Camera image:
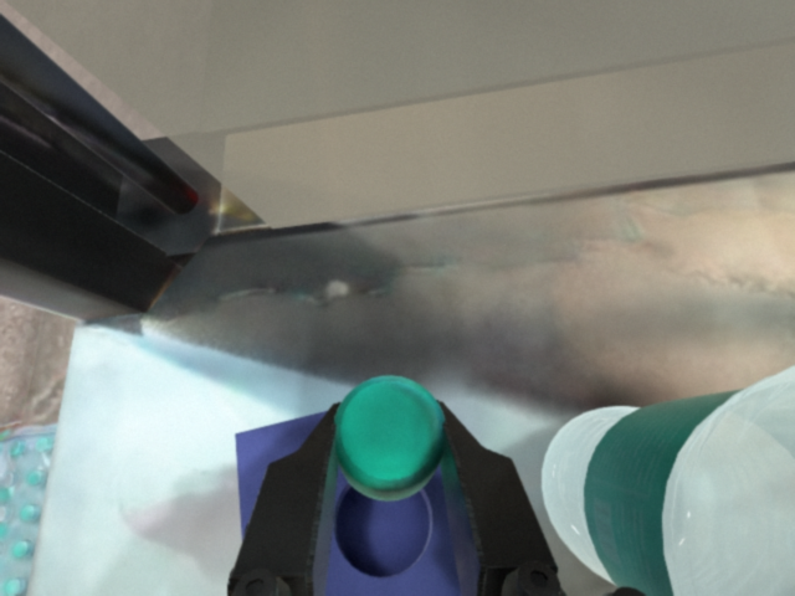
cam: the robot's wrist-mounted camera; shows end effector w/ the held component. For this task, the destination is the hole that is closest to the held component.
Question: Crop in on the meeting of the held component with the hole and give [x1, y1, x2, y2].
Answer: [210, 256, 550, 596]
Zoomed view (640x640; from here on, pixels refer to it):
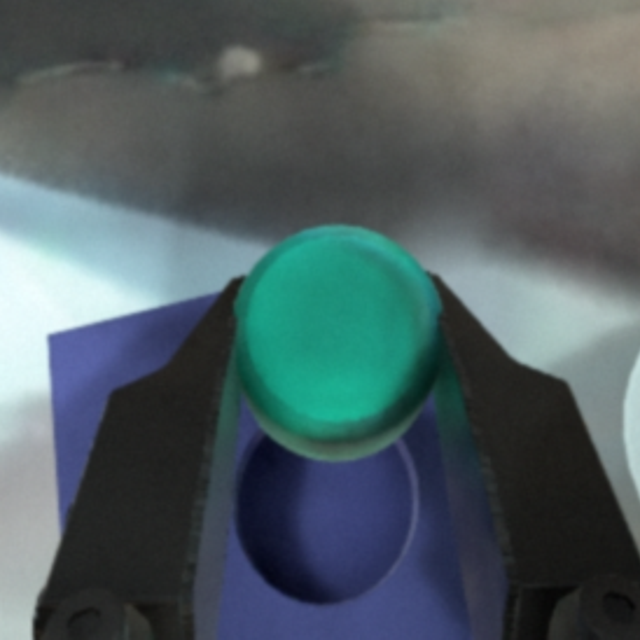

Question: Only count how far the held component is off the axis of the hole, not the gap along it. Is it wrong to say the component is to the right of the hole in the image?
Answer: No

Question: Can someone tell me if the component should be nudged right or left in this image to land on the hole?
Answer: It should be nudged left.

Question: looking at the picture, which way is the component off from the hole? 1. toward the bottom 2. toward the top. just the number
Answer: 2

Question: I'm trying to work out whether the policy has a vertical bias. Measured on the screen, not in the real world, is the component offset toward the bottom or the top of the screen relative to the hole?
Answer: Top
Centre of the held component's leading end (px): (336, 354)
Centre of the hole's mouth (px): (325, 494)
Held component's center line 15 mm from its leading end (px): (338, 327)
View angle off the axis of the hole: 5 deg
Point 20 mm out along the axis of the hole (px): (325, 481)
